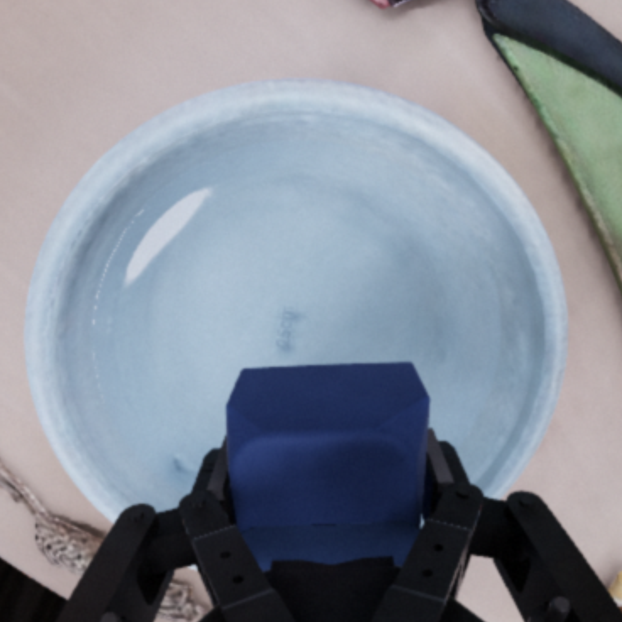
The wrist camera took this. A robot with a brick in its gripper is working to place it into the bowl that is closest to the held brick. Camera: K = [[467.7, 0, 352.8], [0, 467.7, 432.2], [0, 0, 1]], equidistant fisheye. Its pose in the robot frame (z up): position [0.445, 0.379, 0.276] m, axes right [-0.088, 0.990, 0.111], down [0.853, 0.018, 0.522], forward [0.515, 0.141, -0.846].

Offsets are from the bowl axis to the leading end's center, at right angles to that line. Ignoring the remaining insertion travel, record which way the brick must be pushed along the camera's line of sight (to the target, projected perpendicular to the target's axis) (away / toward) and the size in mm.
Toward, 11 mm

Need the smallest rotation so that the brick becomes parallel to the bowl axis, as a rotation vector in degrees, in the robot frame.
[-3, 2, 0]

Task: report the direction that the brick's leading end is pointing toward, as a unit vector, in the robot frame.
[0.04, 0.06, -1.00]

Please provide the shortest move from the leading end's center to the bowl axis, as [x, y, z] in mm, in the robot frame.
[-9.7, -13.5, 0.0]

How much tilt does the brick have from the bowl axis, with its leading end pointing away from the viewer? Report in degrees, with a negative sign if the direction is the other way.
3

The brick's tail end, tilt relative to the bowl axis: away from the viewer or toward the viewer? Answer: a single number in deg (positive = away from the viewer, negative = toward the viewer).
-3

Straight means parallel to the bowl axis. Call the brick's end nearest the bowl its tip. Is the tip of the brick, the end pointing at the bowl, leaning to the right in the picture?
Yes

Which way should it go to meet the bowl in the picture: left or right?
Left

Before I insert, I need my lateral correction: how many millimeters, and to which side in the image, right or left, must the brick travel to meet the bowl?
12 mm, left

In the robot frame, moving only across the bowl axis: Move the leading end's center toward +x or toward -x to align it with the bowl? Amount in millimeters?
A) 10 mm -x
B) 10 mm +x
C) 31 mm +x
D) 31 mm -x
A

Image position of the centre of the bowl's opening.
(296, 379)

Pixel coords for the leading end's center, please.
(330, 441)

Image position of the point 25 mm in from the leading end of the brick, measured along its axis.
(331, 476)

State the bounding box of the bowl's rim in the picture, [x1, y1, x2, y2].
[61, 118, 529, 555]

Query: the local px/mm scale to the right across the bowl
2.2

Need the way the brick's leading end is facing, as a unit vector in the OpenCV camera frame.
[-0.06, -0.48, 0.87]

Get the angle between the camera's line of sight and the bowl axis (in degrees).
25

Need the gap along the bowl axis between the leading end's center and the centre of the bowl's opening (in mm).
37

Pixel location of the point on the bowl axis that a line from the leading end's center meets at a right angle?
(297, 419)

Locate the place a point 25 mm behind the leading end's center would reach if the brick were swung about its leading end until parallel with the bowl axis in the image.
(334, 478)

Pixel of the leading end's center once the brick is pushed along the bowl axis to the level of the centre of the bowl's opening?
(324, 399)
